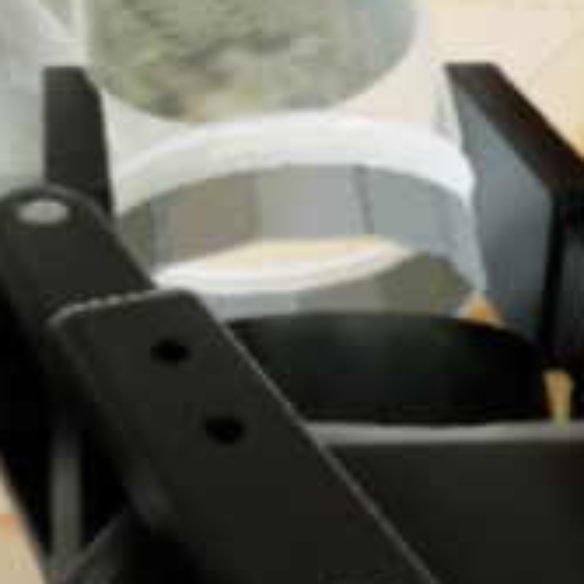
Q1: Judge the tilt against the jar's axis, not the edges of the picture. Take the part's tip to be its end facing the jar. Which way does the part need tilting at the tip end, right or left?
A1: Left

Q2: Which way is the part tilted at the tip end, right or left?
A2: Right

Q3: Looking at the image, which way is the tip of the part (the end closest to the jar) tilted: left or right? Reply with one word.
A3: right

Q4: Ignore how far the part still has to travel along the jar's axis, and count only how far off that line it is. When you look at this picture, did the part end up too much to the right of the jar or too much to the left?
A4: right

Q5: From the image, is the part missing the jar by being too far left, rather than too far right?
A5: No

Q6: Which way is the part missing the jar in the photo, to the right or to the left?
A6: It's missing it to the right.

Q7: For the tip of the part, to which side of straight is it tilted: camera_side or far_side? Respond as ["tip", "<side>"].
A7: ["tip", "camera_side"]

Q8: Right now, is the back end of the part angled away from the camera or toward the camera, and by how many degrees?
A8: Away from the camera, 3 degrees

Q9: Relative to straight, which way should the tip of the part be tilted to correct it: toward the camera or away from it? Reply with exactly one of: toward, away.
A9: away
